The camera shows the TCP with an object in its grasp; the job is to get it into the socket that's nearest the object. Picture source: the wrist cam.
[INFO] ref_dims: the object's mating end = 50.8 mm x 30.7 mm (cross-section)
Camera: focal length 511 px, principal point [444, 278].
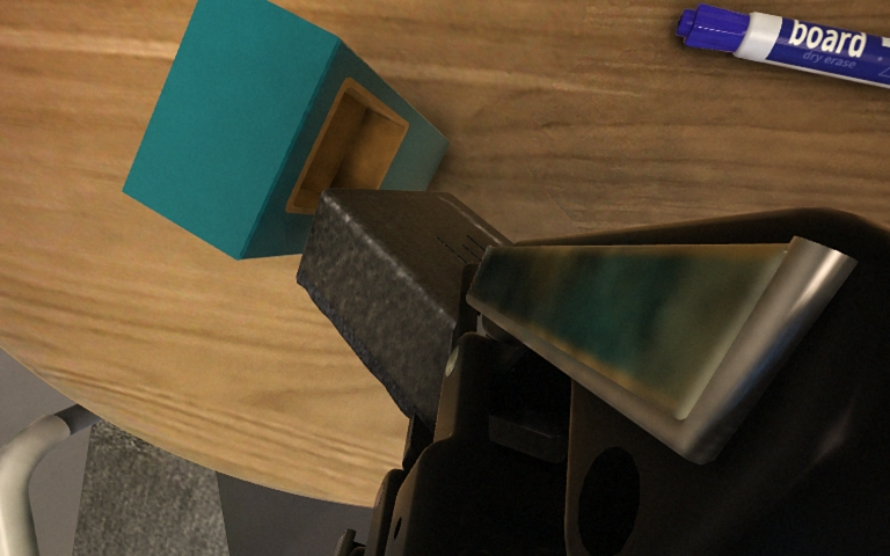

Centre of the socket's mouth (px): [356, 161]
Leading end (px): [375, 230]
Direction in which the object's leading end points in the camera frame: [-0.63, -0.59, 0.51]
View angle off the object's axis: 50 deg
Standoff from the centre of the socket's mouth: 16 mm
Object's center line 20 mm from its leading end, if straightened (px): [431, 261]
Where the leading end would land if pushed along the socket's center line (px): [331, 205]
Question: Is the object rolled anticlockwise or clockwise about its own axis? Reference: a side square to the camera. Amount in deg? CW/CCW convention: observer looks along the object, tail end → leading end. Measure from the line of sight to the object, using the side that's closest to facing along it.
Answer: Anticlockwise, 34 deg
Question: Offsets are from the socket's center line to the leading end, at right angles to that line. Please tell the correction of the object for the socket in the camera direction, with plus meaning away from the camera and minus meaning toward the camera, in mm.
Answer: +2 mm
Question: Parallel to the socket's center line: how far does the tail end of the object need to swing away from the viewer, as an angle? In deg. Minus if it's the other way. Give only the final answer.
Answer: 25
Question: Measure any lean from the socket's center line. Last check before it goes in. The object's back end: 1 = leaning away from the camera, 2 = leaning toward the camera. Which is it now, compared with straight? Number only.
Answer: 2
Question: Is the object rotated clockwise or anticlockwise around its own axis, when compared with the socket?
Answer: Anticlockwise
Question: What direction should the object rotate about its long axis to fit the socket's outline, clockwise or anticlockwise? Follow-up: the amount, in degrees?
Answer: Clockwise, 18 deg
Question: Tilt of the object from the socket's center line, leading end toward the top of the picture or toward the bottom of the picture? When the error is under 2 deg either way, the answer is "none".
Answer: Up
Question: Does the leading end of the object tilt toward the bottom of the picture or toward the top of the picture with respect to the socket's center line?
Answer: Up
